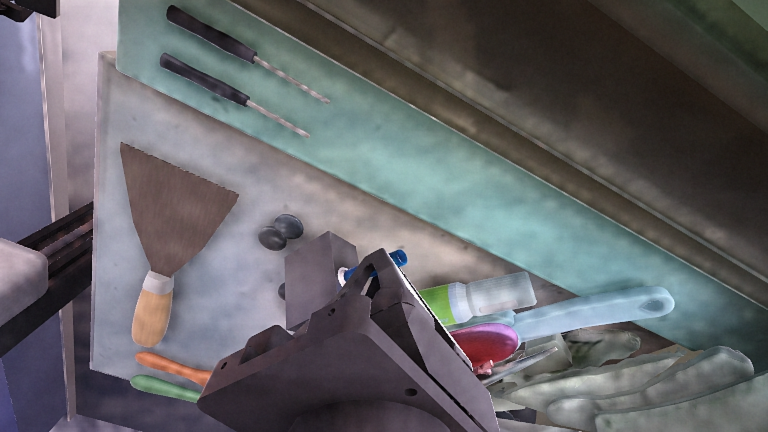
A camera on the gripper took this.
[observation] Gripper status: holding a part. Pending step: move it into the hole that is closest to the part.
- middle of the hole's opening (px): [347, 280]
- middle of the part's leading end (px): [348, 277]
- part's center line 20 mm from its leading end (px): [372, 268]
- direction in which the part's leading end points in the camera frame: [-0.80, 0.38, 0.46]
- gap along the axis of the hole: 2 mm
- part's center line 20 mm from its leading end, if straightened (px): [373, 264]
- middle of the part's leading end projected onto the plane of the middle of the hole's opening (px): [345, 279]
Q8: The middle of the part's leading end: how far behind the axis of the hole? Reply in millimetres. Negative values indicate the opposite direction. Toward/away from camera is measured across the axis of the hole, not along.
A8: -1
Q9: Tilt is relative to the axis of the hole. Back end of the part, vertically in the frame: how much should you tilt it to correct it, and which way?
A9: 5°, up
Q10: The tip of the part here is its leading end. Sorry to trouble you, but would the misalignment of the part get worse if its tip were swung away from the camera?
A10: Yes
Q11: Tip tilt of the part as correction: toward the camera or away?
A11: As correction, the tip should be tilted 8° toward the camera.
